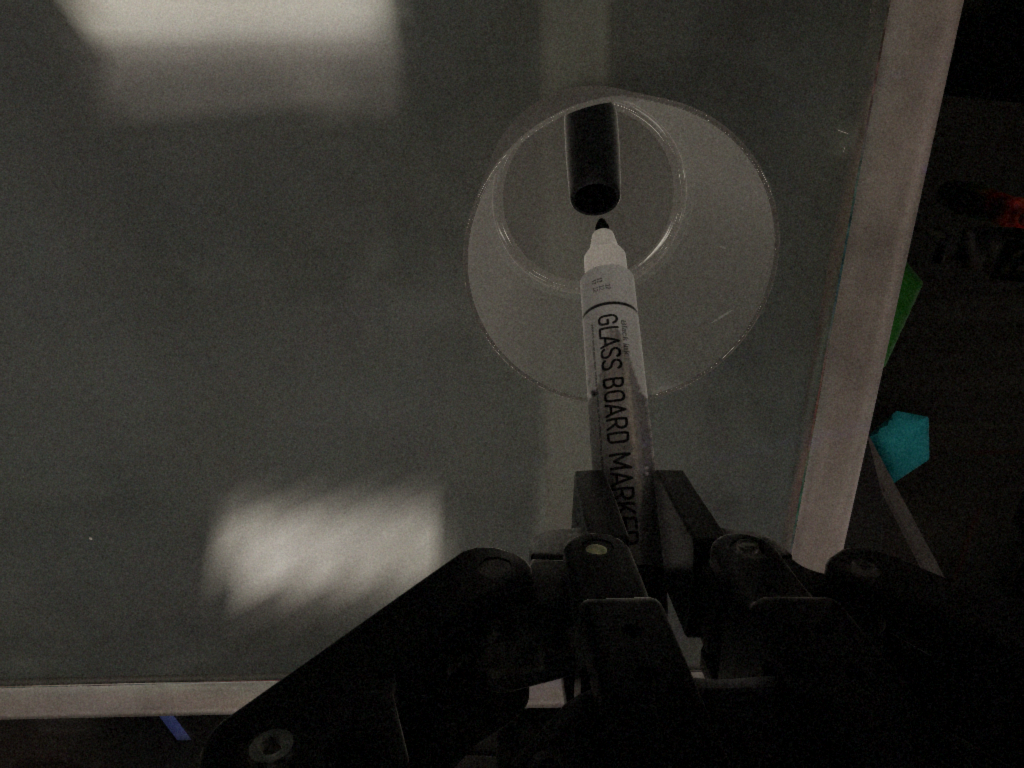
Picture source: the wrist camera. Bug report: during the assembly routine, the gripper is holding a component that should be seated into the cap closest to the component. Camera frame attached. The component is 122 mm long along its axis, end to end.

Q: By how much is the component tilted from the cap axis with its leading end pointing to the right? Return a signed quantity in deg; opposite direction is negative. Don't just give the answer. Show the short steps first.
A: Leading end at (601, 219)
50 mm back along its center line: (613, 356)
If it were straight, that would be at (610, 359)
The difference has a component of 3.7 px to the right
At about 3.68 px/mm, that's 3.7 / 3.68 = 1.0 mm
Its back end leans asin(1.0 / 50) = 1° that way, so its leading end points to the left
Answer: -1
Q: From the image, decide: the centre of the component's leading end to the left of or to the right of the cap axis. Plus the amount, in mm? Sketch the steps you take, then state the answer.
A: Leading end at (601, 219), cap at (595, 199)
Gap along the axis ≈ 9.1 mm
Pushed straight in, it lands at (599, 197)
Its miss has a component of 4.8 px to the right
Scale that way ≈ 3.2 px/mm
Offset = 4.8 / 3.2 = 1.5 mm
Answer: right, 1.5 mm
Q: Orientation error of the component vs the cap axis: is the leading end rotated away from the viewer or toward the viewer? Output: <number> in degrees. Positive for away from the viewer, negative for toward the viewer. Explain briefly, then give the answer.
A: If it were straight, the component would be seen about 49° from end-on
It's seen about 47° from end-on
Its back end leans 49 - 47 = 2° toward the viewer, so its leading end points away from the viewer
Answer: 2
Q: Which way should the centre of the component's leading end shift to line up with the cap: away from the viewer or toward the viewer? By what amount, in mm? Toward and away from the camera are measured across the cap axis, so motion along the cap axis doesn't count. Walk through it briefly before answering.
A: Leading end at (601, 219), cap at (595, 199)
Gap along the axis ≈ 9.1 mm
Pushed straight in, it lands at (599, 197)
Its miss has a component of 1.3 px toward the viewer
Scale that way ≈ 2.22 px/mm
Offset = 1.3 / 2.22 = 0.6 mm
Answer: away, 0.6 mm
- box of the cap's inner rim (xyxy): [574, 183, 616, 213]
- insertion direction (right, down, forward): [0.01, -0.88, 0.47]
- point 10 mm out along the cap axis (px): (596, 223)
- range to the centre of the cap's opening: 22.9 cm
